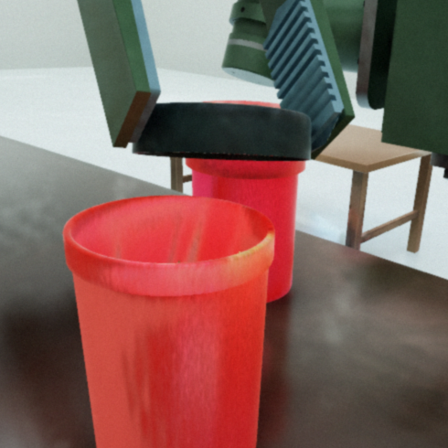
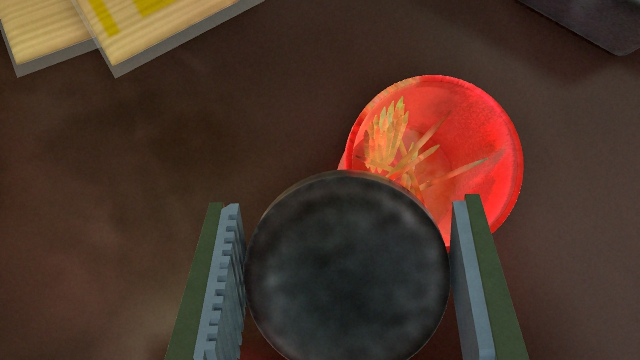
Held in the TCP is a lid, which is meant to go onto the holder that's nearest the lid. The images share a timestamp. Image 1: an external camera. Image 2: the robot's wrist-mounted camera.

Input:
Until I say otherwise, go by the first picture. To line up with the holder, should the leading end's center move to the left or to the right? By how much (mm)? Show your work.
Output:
Leading end at [222, 157], holder at [172, 224]
Gap along the axis ≈ 8.4 mm
Pushed straight on, it lands at [222, 184]
Its miss has a component of 50.0 px to the right
Scale that way ≈ 3.68 px/mm
Offset = 50.0 / 3.68 = 13.6 mm
Final answer: left, 13.6 mm

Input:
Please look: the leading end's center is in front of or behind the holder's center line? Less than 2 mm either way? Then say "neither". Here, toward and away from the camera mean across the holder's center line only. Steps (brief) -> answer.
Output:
The first picture: leading end at [222, 157], holder at [172, 224]
The second picture: leading end at [347, 267], holder at [435, 162]
Let g be the gap along the axis, d the offset away from the first picture's camera, and s the offset to the right in the first picture
s ≈ 13.6 mm
In the first picture it looks 19.9 mm out along the axis: 0.94 g + 0.33 d - 0.02 s = 19.9
In the second picture it looks -33.6 mm out along the axis: 0.24 g - 0.75 d - 0.62 s = -33.6
Solving: g = 8.7 mm, d = 36.3 mm
Final answer: behind

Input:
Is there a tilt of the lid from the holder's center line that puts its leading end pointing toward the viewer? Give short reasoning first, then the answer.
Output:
If it were straight, the lid would be seen about 77° from end-on
It's seen about 92° from end-on
Its rear end leans 92 - 77 = 15° away from the viewer, so its leading end points toward the viewer
Final answer: yes

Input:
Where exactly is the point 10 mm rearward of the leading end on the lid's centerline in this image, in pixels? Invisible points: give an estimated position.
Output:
[223, 122]

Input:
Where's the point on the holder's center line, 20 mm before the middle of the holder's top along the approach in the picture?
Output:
[169, 142]

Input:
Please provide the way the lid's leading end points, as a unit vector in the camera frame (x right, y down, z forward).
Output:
[-0.03, 0.98, 0.18]

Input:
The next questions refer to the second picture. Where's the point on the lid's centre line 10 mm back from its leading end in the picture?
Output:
[346, 278]

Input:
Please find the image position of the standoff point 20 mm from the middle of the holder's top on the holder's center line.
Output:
[452, 153]

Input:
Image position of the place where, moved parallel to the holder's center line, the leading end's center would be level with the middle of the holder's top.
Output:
[344, 267]
